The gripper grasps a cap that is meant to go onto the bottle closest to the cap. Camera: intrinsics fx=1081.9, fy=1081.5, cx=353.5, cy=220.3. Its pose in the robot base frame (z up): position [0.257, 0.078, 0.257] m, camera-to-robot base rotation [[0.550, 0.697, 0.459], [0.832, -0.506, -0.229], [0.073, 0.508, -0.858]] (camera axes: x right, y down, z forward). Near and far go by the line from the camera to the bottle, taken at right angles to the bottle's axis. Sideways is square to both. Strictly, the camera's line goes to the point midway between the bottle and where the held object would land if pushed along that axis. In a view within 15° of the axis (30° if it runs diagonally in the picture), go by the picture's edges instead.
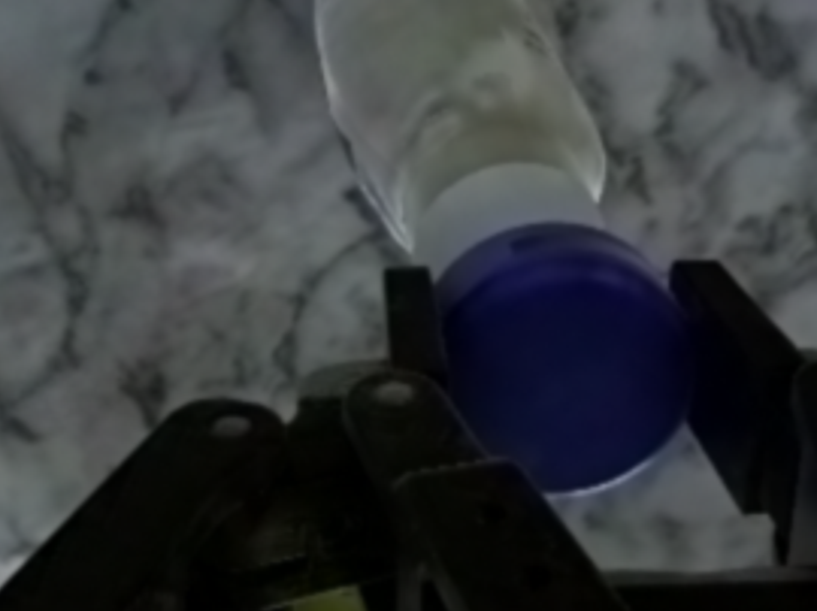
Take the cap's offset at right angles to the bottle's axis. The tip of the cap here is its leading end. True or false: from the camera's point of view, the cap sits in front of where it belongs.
True

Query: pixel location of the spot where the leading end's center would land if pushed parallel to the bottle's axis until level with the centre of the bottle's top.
[501, 223]

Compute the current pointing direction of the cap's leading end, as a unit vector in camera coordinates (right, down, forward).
[-0.01, -0.37, 0.93]

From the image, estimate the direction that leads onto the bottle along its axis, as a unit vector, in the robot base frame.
[0.00, 0.00, -1.00]

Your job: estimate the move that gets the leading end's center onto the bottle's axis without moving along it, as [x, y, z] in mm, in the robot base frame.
[5.4, -1.5, 0.0]

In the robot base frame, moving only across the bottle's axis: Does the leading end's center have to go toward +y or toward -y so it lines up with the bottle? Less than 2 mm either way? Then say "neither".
neither

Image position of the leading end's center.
[543, 335]

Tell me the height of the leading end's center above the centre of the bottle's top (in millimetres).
35 mm

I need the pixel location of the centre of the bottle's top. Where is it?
[508, 247]

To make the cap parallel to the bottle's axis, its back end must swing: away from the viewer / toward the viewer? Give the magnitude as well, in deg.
away, 9.9 degrees

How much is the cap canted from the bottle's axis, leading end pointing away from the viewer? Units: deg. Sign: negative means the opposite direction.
+9.9
